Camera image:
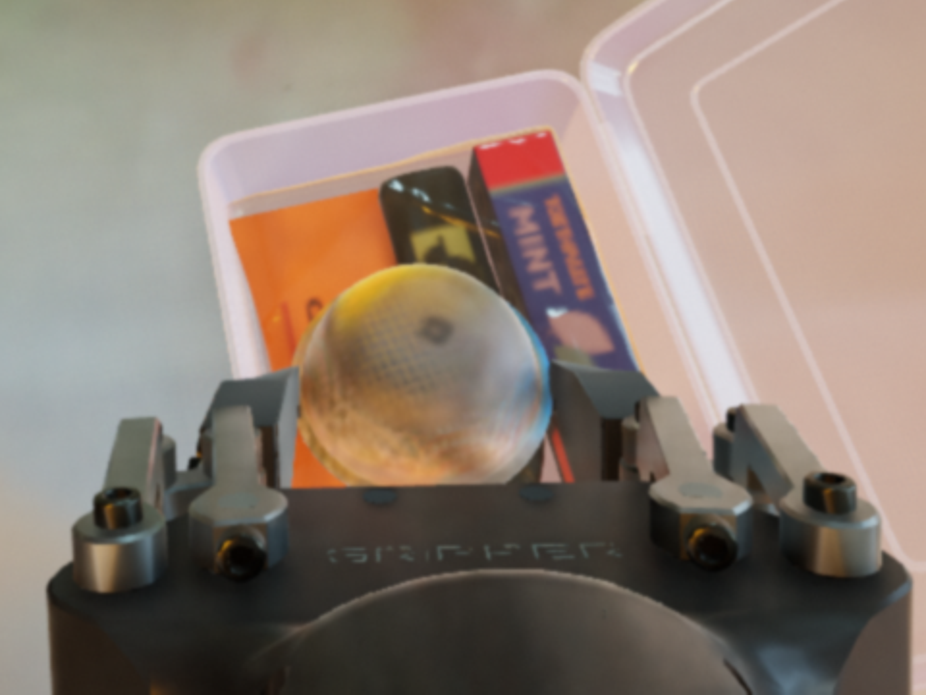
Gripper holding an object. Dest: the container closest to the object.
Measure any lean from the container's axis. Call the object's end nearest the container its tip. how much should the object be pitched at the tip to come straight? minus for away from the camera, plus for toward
-13°
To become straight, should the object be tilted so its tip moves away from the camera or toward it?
It should be tilted so its tip moves away from the camera.
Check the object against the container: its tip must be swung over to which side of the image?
Left
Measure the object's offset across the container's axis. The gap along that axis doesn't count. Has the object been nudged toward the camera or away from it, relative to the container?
Toward it
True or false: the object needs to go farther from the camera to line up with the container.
True
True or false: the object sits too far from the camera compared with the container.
False
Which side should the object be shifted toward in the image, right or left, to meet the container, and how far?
Right, 10.8 mm
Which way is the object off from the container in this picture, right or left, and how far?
Left, 10.8 mm
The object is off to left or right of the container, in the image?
Left
